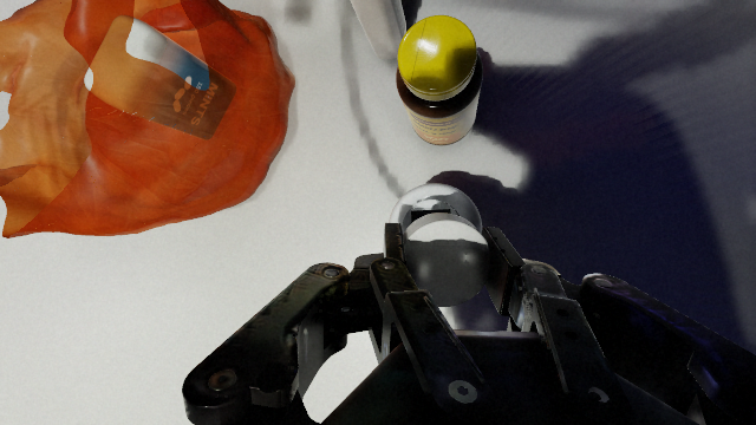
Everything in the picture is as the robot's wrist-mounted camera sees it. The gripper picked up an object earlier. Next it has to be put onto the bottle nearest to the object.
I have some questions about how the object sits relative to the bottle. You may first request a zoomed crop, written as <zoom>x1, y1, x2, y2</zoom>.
<zoom>340, 140, 530, 330</zoom>
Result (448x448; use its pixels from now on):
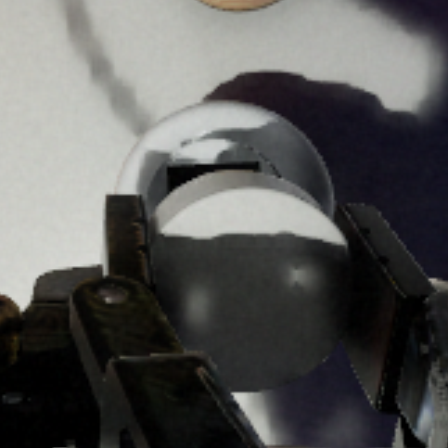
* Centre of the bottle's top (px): (214, 209)
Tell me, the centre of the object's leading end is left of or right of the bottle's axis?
Right
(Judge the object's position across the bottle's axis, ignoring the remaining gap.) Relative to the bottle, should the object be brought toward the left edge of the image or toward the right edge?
It should be brought toward the left edge.
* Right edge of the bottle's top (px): (287, 209)
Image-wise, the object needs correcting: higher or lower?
Higher
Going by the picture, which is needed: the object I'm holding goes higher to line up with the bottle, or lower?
higher
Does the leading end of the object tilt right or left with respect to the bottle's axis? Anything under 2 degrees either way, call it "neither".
Left
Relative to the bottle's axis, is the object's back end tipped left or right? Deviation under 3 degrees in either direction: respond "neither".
Right
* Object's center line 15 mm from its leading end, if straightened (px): (228, 264)
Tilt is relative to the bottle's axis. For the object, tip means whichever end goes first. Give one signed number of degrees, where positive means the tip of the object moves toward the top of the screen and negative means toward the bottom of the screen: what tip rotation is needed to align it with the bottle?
-18
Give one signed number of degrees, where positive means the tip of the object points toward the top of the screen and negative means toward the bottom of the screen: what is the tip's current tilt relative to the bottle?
18
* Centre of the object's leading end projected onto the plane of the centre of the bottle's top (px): (237, 252)
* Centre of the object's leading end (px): (231, 259)
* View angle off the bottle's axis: 4 degrees
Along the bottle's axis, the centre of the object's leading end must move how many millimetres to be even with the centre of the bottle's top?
Can't tell exactly from nearly end-on: roughly 24 to 45 mm. A side view would help.
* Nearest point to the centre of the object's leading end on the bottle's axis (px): (206, 210)
